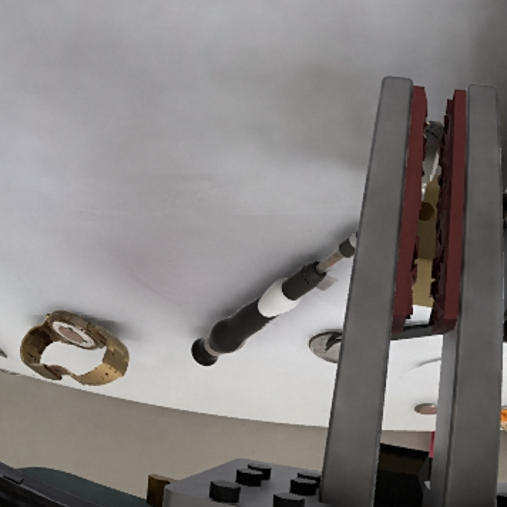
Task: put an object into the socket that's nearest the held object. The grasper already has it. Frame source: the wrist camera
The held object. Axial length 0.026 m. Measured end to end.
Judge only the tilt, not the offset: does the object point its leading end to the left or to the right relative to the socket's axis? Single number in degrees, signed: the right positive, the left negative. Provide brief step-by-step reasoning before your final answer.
Leading end at [419, 195]
20 mm back along its center line: [430, 146]
If it were straight, that would be at [435, 146]
The difference has a component of 5.5 px to the left
At about 5.03 px/mm, that's 5.5 / 5.03 = 1.1 mm
Its tail end leans asin(1.1 / 20) = 3° that way, so its leading end points to the right
Answer: 3

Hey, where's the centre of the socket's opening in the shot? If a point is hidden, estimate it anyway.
[424, 211]

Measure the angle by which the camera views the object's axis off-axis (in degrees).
30 degrees

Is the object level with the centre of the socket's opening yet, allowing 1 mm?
no

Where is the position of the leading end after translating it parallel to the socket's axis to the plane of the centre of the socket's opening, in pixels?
[414, 209]
